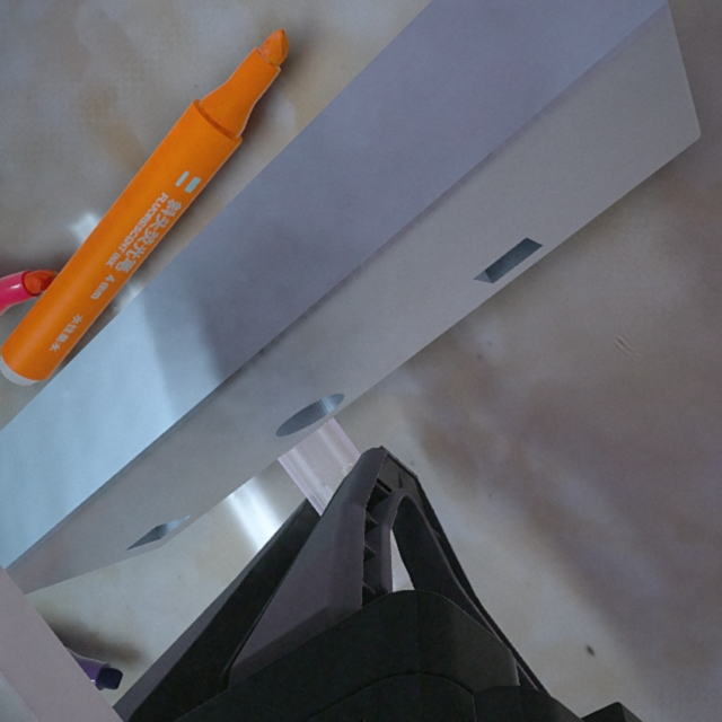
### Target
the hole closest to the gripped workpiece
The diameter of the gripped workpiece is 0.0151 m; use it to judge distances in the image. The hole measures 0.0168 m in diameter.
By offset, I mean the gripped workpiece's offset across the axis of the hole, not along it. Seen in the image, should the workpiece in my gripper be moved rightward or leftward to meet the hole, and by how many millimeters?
Rightward, 3 mm
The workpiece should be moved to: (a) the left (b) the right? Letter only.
b
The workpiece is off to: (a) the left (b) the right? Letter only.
a
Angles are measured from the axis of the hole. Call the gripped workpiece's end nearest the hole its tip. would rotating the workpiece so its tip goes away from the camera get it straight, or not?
yes
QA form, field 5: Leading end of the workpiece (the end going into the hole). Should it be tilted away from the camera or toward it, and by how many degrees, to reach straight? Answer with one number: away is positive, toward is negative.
12°
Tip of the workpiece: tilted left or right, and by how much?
Left by 6°
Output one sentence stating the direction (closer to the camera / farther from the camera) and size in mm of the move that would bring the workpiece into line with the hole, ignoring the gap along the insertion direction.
Move it 6 mm closer to the camera.
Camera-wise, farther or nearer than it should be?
Farther
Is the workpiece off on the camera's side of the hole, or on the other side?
the other side
